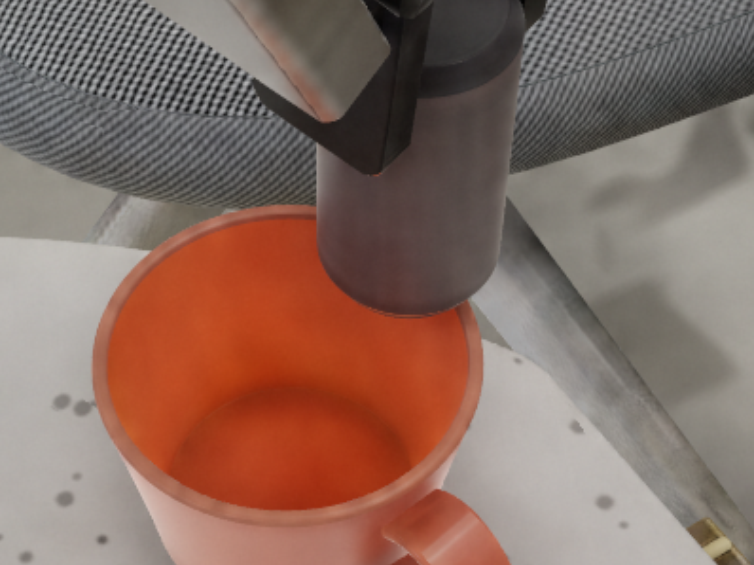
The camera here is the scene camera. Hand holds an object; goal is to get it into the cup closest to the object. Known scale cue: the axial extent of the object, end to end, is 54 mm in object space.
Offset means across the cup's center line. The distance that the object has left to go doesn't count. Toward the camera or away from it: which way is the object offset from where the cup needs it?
Away
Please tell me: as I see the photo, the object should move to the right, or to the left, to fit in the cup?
To the left
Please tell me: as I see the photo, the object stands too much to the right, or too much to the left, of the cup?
Too much to the right
